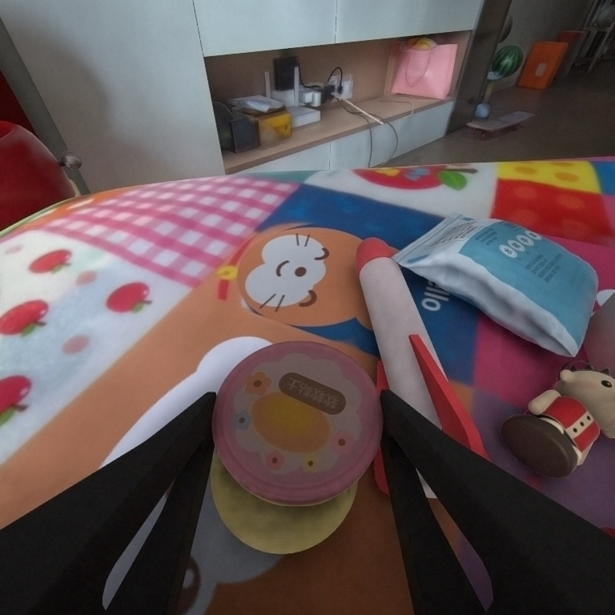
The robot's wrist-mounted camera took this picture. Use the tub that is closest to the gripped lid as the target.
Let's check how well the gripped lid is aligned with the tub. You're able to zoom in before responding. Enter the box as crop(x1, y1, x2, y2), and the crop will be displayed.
crop(120, 270, 440, 590)
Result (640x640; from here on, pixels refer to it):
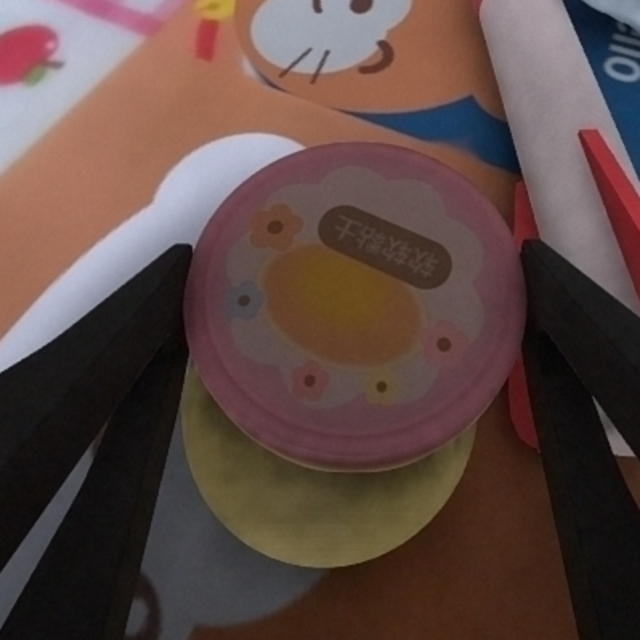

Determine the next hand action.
Shift the gripped lid 5.7 mm to the left and 11.5 mm toward the viewer. Then push it straight on.

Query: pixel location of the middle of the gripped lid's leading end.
[356, 292]

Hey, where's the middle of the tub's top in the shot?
[331, 382]

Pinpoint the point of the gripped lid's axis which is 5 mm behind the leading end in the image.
[356, 278]

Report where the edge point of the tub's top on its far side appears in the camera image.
[324, 249]

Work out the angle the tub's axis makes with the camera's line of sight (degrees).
18.8

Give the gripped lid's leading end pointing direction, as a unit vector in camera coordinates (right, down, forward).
[-0.01, 0.72, 0.69]

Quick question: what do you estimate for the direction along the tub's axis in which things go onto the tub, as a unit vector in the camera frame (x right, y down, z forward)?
[-0.01, 0.71, 0.71]

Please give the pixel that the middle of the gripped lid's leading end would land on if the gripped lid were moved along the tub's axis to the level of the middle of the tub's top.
[357, 315]

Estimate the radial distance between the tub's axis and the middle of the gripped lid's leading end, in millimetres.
12.8
